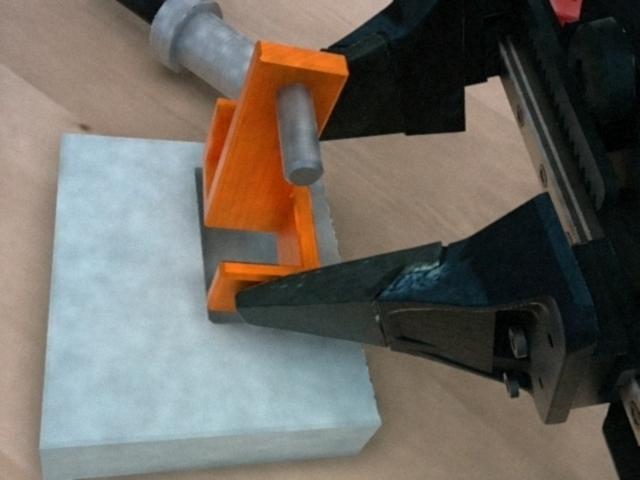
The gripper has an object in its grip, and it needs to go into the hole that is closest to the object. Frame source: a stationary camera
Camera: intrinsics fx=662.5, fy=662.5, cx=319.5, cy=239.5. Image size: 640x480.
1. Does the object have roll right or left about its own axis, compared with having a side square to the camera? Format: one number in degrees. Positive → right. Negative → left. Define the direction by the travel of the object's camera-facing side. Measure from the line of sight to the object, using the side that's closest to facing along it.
22

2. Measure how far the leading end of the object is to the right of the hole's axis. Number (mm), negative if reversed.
-1.2

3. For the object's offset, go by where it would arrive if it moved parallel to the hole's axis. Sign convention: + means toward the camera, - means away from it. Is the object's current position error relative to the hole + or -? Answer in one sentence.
The error is +.

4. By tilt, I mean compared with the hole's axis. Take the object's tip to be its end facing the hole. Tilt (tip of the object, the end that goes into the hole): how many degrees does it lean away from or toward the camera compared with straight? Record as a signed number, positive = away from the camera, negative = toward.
4°

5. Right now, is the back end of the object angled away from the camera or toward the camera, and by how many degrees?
Toward the camera, 4 degrees

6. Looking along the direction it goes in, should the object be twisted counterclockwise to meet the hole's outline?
Yes.

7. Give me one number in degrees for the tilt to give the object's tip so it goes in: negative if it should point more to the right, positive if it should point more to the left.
-4°
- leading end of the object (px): (248, 231)
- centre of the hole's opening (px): (250, 239)
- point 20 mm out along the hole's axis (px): (265, 193)
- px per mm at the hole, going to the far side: 2.7
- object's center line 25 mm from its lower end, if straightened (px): (267, 169)
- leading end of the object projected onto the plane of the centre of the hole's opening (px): (245, 242)
